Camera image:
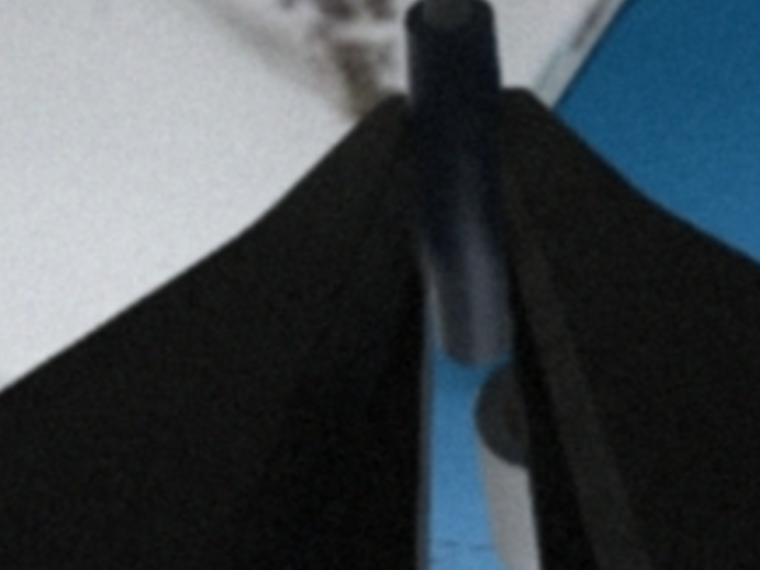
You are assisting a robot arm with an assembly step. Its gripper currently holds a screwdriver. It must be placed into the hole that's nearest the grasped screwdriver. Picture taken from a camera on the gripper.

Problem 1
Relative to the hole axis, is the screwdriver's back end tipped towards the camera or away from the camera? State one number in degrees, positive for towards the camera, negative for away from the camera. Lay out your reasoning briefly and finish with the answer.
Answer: Leading end at (475, 341)
30 mm back along its center line: (460, 161)
If it were straight, that would be at (453, 167)
The difference has a component of 5.6 px away from the camera
At about 8.15 px/mm, that's 5.6 / 8.15 = 0.7 mm
Its back end leans asin(0.7 / 30) = 1° that way, so its leading end points towards the camera
Answer: -1

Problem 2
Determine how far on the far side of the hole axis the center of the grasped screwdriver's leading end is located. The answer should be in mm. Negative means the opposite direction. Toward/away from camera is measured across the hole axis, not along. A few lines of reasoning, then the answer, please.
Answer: Leading end at (475, 341), hole at (542, 409)
Gap along the axis ≈ 11.0 mm
Pushed straight in, it lands at (481, 387)
Its miss has a component of 27.3 px away from the camera
Scale that way ≈ 7.06 px/mm
Offset = 27.3 / 7.06 = 3.9 mm
Answer: 3.9

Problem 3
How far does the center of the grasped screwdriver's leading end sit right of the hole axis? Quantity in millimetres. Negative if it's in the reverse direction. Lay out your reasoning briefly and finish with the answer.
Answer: Leading end at (475, 341), hole at (542, 409)
Gap along the axis ≈ 11.0 mm
Pushed straight in, it lands at (481, 387)
Its miss has a component of 59.2 px left
Scale that way ≈ 8.21 px/mm
Offset = 59.2 / 8.21 = 7.2 mm
Answer: -7.2

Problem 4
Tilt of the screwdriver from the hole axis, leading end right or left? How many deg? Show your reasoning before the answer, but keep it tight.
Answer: Leading end at (475, 341)
30 mm back along its center line: (460, 161)
If it were straight, that would be at (453, 167)
The difference has a component of 7.2 px right
At about 11.09 px/mm, that's 7.2 / 11.09 = 0.6 mm
Its back end leans asin(0.6 / 30) = 1° that way, so its leading end points left
Answer: 1 degree left

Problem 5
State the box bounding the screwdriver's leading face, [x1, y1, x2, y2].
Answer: [437, 311, 513, 373]

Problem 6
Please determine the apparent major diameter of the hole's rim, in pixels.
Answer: 81

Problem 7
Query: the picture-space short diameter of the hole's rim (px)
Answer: 70

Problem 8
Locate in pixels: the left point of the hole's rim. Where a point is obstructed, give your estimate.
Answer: (502, 413)

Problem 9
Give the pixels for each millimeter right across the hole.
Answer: 8.3

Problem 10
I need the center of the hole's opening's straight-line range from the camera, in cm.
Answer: 11.6 cm
